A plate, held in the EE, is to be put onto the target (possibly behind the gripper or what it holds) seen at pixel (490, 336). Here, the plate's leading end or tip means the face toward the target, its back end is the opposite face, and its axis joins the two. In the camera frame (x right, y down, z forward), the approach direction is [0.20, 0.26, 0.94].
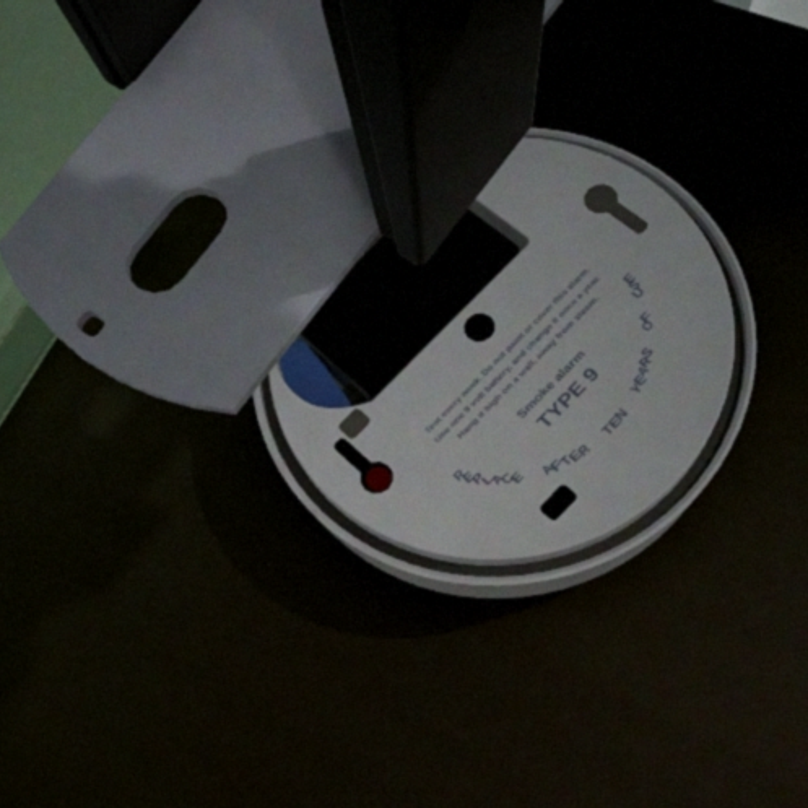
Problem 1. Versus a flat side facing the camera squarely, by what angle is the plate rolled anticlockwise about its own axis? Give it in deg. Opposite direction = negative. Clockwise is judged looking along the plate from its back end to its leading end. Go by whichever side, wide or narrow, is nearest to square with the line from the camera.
33.8
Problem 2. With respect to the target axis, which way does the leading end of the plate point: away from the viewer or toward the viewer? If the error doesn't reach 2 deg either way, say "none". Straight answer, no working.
none
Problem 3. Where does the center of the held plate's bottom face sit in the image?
(302, 120)
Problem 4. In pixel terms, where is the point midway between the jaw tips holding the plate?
(304, 97)
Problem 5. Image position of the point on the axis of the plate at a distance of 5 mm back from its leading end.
(294, 96)
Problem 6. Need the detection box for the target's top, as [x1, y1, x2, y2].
[267, 135, 735, 558]
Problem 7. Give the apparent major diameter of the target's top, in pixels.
469
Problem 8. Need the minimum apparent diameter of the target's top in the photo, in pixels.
420
